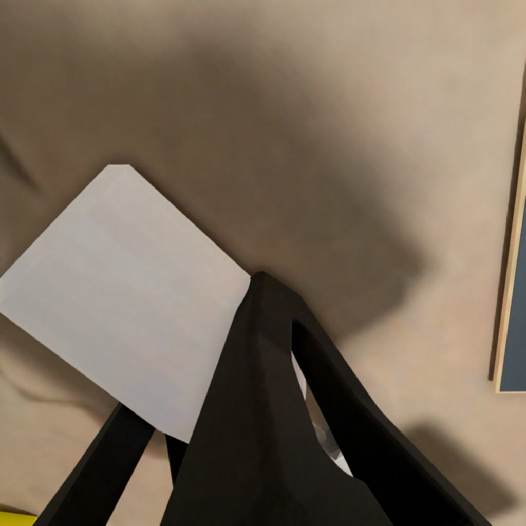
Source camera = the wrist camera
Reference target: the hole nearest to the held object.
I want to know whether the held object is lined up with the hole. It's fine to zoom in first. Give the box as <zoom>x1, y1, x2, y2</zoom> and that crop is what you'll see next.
<zoom>290, 390, 390, 490</zoom>
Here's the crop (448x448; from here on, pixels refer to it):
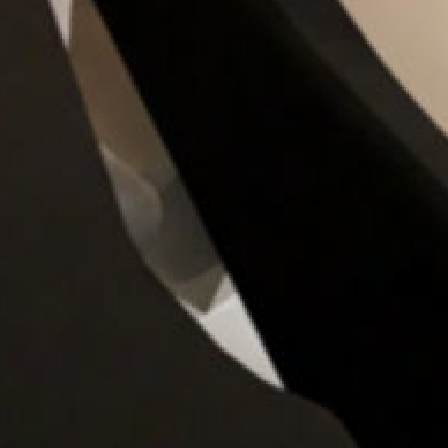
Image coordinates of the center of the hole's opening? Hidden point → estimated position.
(199, 215)
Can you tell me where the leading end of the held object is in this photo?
(113, 238)
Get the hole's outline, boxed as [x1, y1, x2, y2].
[141, 148, 259, 284]
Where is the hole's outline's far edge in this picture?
(164, 186)
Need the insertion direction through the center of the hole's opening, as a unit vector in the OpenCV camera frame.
[0.69, 0.66, 0.30]
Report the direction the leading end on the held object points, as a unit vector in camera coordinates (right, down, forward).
[0.69, 0.65, 0.30]
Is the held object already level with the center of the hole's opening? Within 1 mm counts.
Yes
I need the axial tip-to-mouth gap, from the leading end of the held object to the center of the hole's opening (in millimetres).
0.5 mm
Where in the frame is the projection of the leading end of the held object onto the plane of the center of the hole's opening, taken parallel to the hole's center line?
(120, 243)
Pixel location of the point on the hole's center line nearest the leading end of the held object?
(193, 209)
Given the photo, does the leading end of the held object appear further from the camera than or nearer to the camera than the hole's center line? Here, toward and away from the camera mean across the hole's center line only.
Further
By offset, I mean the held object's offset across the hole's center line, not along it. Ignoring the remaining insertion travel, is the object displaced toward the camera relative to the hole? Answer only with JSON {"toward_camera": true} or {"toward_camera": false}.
{"toward_camera": false}
